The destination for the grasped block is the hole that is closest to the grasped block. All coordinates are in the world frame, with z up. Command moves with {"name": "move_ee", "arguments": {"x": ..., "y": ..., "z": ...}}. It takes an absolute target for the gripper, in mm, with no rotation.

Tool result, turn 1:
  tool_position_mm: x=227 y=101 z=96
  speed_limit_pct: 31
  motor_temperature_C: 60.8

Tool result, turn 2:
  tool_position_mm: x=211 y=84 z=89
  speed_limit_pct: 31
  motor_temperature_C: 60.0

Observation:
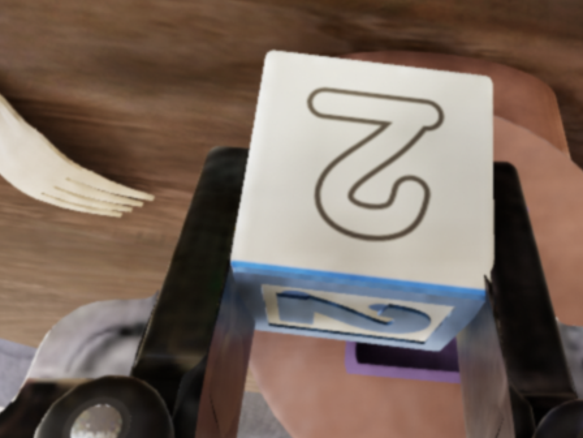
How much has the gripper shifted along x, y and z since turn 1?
x=-16 y=-17 z=-7
